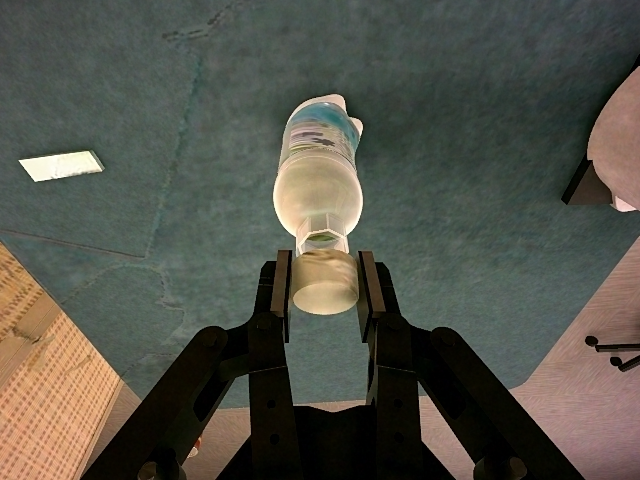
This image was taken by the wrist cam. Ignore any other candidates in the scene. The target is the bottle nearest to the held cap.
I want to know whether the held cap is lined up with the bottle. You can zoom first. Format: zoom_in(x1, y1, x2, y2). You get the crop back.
zoom_in(270, 210, 370, 310)
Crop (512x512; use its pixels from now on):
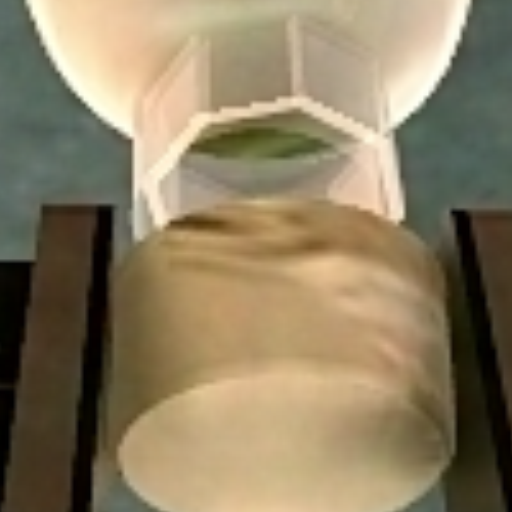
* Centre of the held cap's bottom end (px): (279, 300)
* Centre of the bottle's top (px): (275, 199)
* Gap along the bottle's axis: 11 mm
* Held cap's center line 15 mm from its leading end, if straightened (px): (285, 422)
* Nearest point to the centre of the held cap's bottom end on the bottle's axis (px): (279, 277)
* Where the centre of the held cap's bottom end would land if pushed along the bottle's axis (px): (275, 221)
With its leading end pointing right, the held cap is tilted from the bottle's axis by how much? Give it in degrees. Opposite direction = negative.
2
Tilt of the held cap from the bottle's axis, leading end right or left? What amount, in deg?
Right, 2°
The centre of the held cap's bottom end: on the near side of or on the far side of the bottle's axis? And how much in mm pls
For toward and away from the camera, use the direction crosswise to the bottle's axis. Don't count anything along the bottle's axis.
Far side, 3 mm
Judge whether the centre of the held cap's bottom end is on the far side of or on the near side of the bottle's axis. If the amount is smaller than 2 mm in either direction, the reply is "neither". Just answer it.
Far side
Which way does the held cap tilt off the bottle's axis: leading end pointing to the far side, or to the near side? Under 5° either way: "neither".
Near side
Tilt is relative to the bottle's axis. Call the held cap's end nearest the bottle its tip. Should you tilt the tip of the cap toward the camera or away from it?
away
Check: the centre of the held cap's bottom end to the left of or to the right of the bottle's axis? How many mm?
0 mm
